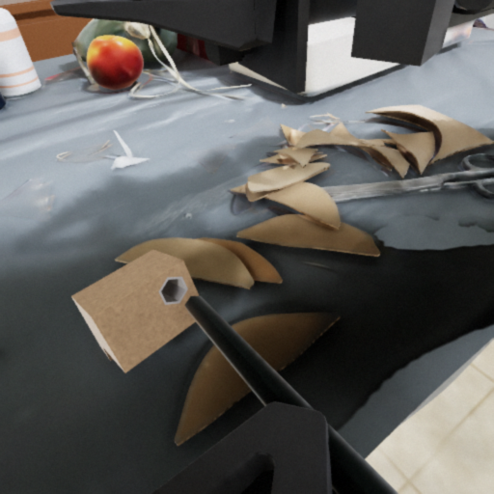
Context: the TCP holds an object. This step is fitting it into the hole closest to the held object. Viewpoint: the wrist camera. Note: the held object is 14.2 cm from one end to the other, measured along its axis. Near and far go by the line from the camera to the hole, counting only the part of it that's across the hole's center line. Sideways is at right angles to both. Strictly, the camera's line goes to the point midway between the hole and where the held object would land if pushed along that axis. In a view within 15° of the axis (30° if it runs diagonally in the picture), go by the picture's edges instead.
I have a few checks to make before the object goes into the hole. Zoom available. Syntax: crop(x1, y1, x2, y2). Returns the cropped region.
crop(140, 230, 260, 350)
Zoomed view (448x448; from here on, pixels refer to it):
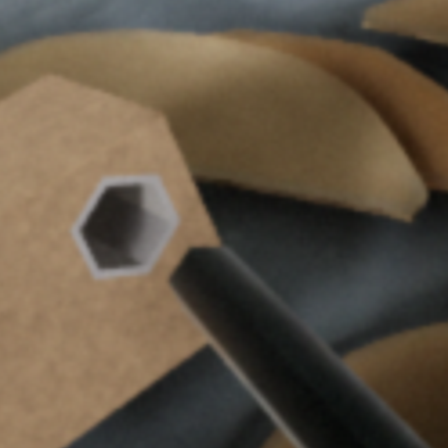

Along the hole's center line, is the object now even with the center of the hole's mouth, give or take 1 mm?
no

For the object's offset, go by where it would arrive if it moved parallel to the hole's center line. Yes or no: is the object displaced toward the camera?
No

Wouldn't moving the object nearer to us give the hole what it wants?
Yes
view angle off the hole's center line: 30°

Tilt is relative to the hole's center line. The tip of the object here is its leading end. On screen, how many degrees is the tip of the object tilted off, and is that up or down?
9°, up

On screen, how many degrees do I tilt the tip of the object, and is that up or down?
9°, down
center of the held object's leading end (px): [202, 276]
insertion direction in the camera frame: [-0.61, -0.14, 0.78]
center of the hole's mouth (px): [126, 226]
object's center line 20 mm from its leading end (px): [264, 343]
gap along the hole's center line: 13.0 mm
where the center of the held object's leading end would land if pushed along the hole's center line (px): [151, 249]

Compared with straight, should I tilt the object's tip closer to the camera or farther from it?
Closer to the camera.

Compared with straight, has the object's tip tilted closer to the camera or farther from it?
Farther from the camera.
